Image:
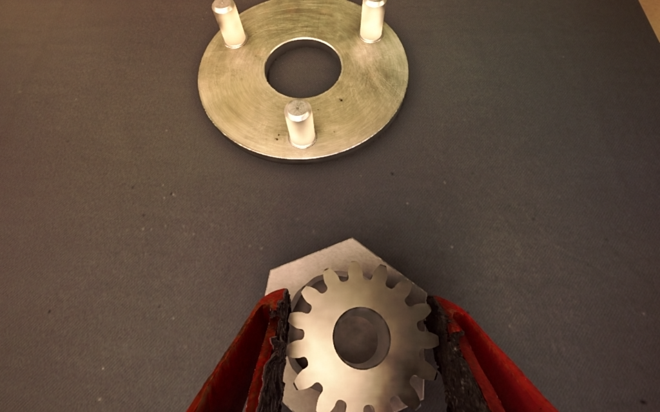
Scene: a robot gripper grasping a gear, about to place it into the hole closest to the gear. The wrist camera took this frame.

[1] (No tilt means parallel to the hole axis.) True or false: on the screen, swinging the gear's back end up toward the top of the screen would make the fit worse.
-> True
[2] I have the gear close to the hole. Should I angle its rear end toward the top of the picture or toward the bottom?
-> Bottom
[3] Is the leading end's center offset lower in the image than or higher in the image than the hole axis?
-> lower
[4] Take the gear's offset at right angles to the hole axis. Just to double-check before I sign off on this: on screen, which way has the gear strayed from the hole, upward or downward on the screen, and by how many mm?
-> Downward, 2.8 mm
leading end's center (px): [355, 339]
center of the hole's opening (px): [341, 329]
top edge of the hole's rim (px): [340, 270]
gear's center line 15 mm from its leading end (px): [358, 338]
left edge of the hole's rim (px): [282, 329]
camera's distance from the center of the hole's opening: 12.3 cm
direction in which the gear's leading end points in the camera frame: [0.02, 0.42, 0.91]
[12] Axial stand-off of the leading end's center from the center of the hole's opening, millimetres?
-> Hard to tell when looking along the axis: probably 0 to 9 mm. A side view would settle it.
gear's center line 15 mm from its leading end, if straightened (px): [358, 342]
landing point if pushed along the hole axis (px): [354, 338]
